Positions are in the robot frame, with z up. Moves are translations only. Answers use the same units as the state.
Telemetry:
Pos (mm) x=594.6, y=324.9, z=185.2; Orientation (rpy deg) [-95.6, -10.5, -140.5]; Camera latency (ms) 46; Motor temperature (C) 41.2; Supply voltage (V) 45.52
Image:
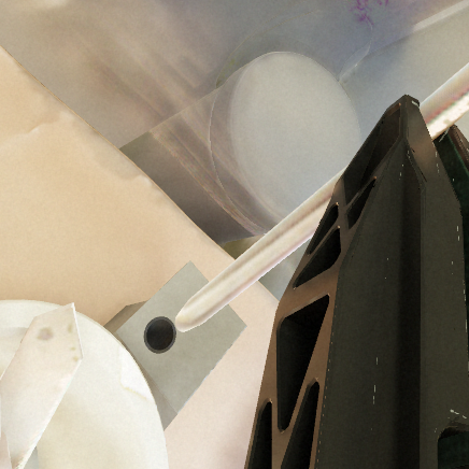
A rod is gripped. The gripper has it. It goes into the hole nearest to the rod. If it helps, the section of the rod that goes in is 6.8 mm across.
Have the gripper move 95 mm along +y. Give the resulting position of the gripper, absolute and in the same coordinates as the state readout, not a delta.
x=594.6, y=419.9, z=185.2
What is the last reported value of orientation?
[-95.6, -10.5, -140.5]
